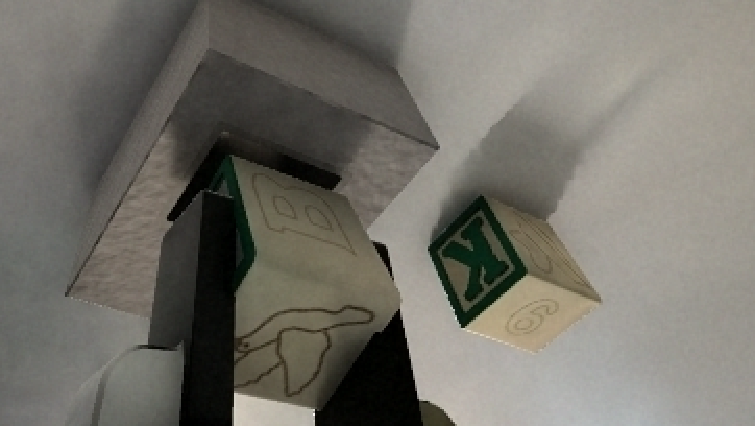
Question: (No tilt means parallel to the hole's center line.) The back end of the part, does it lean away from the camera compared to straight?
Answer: No
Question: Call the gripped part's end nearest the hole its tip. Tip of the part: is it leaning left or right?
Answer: Left.
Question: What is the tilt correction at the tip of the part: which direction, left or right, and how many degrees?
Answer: Right, 8°
